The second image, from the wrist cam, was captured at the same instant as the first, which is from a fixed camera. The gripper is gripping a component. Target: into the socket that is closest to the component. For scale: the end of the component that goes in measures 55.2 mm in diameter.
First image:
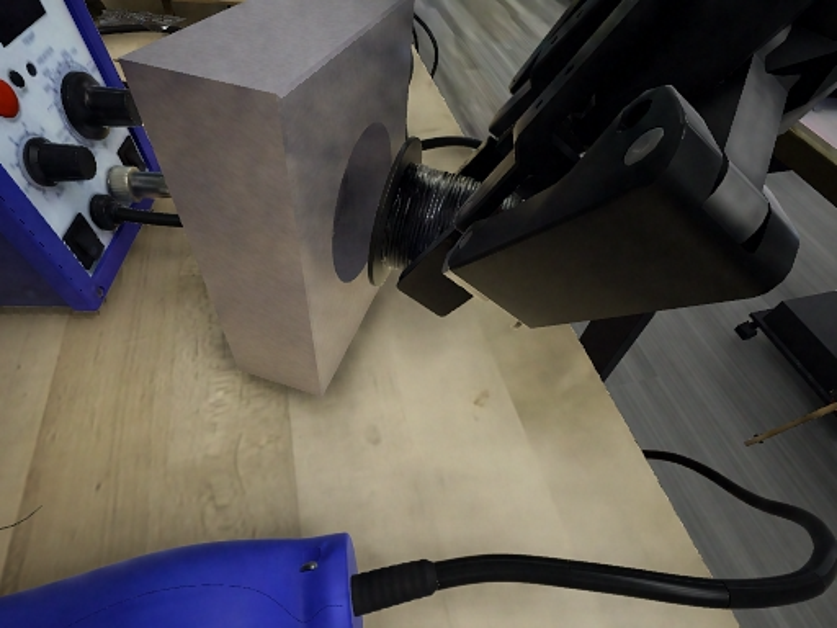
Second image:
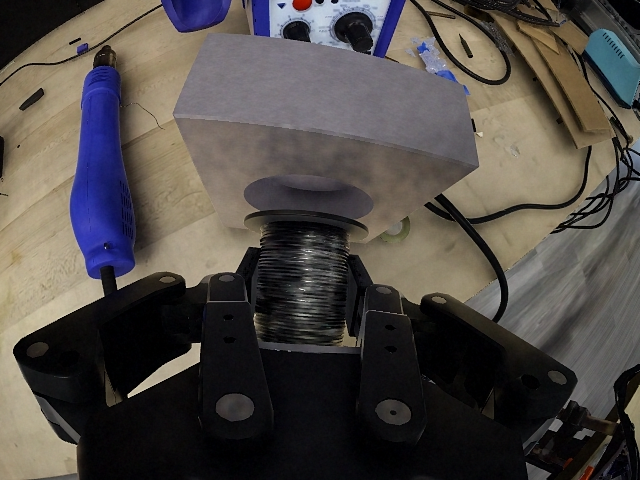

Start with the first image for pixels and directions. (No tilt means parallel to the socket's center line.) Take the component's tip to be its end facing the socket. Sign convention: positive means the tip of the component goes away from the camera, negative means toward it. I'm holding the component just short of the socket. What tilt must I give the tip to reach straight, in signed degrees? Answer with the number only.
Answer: 2.4
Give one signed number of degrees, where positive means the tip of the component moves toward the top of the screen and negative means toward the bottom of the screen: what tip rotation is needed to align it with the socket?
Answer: -2.3
